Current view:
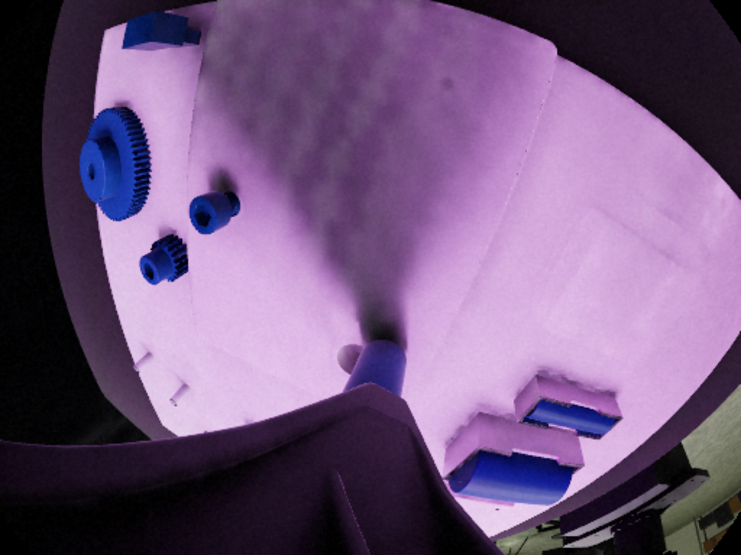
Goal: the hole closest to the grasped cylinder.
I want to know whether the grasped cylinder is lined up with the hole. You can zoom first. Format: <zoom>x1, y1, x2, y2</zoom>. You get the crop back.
<zoom>300, 250, 510, 460</zoom>
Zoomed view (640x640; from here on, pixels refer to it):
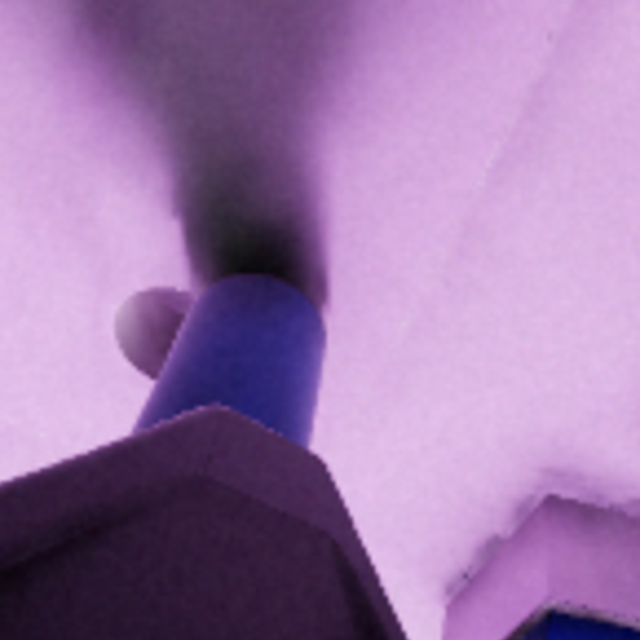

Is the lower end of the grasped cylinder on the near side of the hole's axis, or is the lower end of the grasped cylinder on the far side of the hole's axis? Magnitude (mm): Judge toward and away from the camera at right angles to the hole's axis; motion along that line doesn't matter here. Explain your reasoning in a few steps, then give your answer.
Leading end at (255, 335), hole at (178, 342)
Gap along the axis ≈ 5.9 mm
Pushed straight in, it lands at (266, 302)
Its miss has a component of 67.8 px to the near side
Scale that way ≈ 5.93 px/mm
Offset = 67.8 / 5.93 = 11.4 mm
Answer: 11.4 mm to the near side

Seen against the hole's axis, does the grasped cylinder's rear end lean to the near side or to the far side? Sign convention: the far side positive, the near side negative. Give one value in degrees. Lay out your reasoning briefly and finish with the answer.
Leading end at (255, 335)
10 mm back along its center line: (242, 380)
If it were straight, that would be at (235, 398)
The difference has a component of 17.0 px to the near side
At about 6.51 px/mm, that's 17.0 / 6.51 = 2.6 mm
Its rear end leans asin(2.6 / 10) = 15° that way, so its leading end points to the far side
Answer: -15

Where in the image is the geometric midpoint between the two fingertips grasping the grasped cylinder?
(181, 498)

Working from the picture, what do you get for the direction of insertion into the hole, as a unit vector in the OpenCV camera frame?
[0.25, -0.44, 0.86]
